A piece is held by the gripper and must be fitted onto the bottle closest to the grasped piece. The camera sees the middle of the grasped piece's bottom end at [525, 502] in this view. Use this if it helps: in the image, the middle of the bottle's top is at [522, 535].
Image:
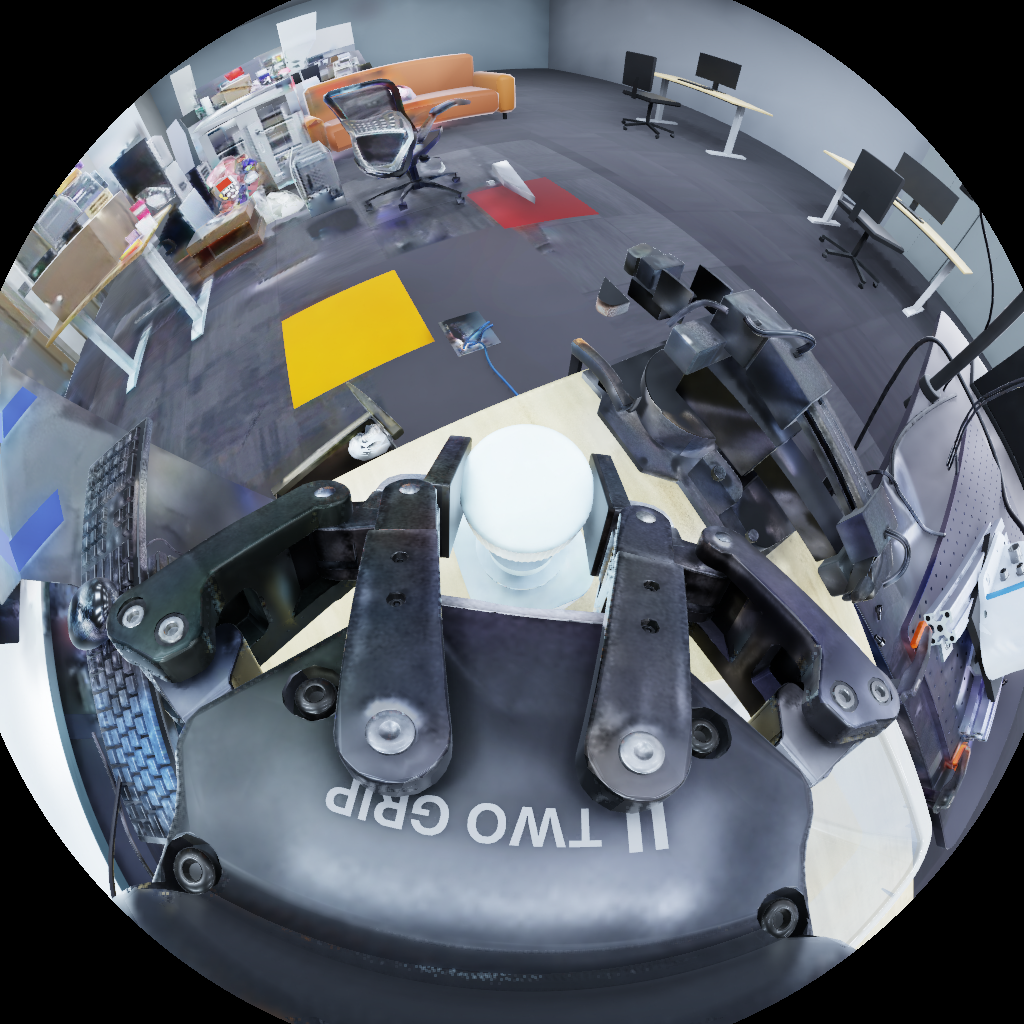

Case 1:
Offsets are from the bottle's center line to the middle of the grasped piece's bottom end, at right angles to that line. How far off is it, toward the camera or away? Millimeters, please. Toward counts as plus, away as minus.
-5.8 mm

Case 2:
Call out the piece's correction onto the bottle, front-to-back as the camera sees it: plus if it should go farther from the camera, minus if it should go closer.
-5.8 mm

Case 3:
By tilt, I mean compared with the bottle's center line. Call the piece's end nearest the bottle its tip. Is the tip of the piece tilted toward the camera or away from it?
away

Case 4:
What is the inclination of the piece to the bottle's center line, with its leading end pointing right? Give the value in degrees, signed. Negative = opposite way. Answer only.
-1
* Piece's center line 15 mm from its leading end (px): [526, 489]
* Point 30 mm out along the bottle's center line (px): [523, 509]
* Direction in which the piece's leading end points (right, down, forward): [0.00, 0.23, 0.97]
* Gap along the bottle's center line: 20.3 mm
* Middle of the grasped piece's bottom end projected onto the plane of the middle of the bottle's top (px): [524, 520]
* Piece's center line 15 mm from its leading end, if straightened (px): [525, 485]
